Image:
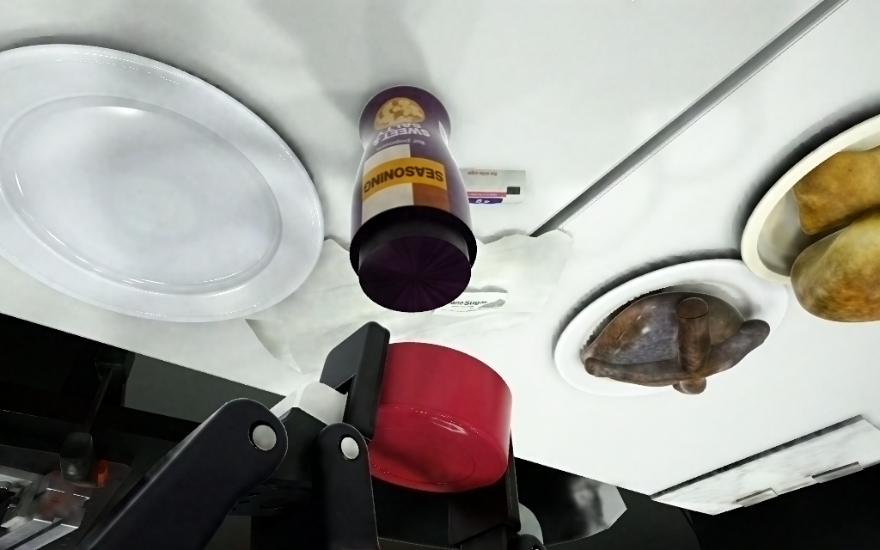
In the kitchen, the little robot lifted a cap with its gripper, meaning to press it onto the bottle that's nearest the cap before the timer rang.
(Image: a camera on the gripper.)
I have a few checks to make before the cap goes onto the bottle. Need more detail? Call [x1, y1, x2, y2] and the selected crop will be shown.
[220, 180, 590, 550]
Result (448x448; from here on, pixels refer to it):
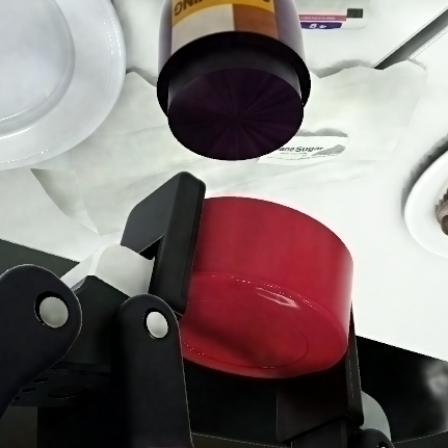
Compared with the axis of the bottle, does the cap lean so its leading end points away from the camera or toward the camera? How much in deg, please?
Away, 2 deg
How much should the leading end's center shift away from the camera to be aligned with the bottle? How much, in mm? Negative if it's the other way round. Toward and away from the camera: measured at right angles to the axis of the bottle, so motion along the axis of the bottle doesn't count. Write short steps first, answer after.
Leading end at (253, 257), bottle at (236, 118)
Gap along the axis ≈ 49.8 mm
Pushed straight on, it lands at (242, 112)
Its miss has a component of 5.2 px toward the camera
Scale that way ≈ 2.21 px/mm
Offset = 5.2 / 2.21 = 2.4 mm
Answer: 2.4
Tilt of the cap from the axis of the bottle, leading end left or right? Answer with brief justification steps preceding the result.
Leading end at (253, 257)
20 mm back along its center line: (237, 333)
If it were straight, that would be at (260, 336)
The difference has a component of 22.1 px left
At about 4.43 px/mm, that's 22.1 / 4.43 = 5.0 mm
Its back end leans asin(5.0 / 20) = 14° that way, so its leading end points right
Answer: Right
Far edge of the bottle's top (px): (239, 160)
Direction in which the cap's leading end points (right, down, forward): [0.17, -0.70, 0.70]
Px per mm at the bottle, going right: 3.2
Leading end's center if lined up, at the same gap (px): (246, 262)
